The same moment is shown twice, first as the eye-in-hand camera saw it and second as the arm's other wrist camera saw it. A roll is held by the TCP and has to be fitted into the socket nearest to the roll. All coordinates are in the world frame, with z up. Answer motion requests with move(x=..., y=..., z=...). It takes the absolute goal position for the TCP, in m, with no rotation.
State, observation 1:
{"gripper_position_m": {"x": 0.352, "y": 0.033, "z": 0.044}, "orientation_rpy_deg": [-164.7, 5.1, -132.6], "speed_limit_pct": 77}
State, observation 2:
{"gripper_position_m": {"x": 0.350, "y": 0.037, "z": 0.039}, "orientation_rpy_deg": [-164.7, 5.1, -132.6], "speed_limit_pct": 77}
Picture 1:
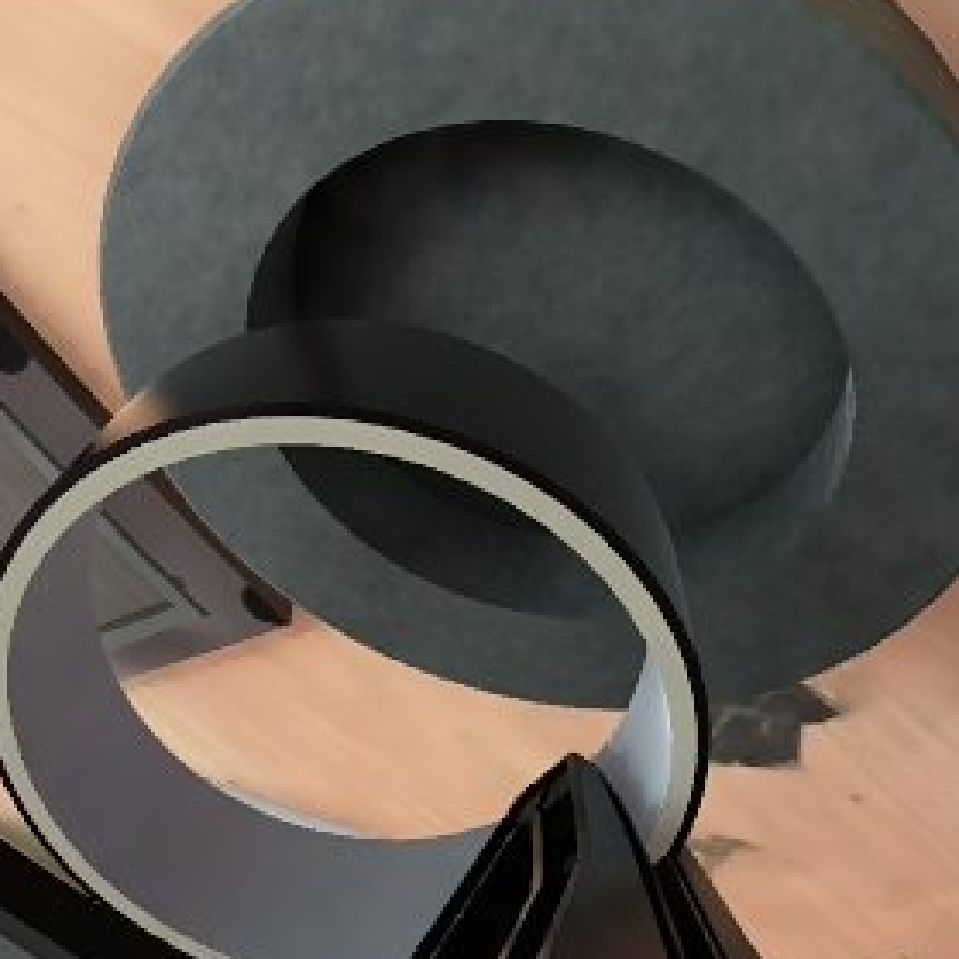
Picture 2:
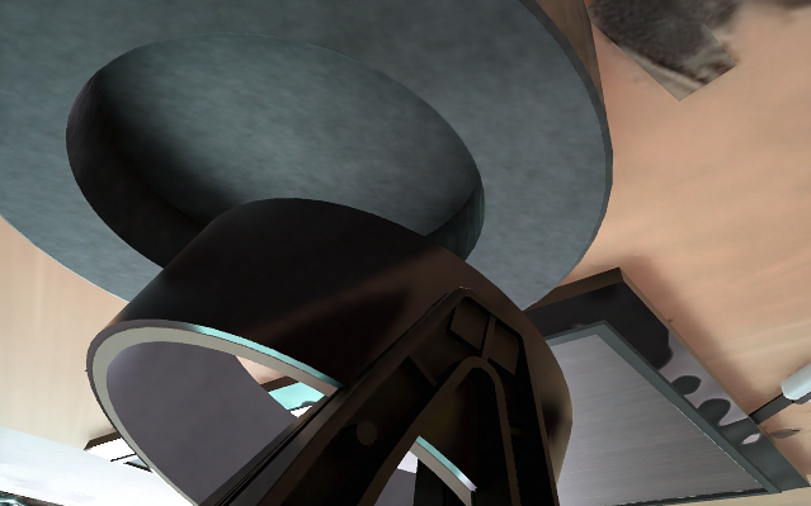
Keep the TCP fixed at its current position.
move(x=0.350, y=0.037, z=0.039)

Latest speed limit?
77%

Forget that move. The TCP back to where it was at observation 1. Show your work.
Now at {"x": 0.350, "y": 0.037, "z": 0.039}
Move by {"x": 0.002, "y": -0.004, "z": 0.005}
x: 0.350 + 0.002 = 0.352
y: 0.037 - 0.004 = 0.033
z: 0.039 + 0.005 = 0.044
Answer: move(x=0.352, y=0.033, z=0.044)
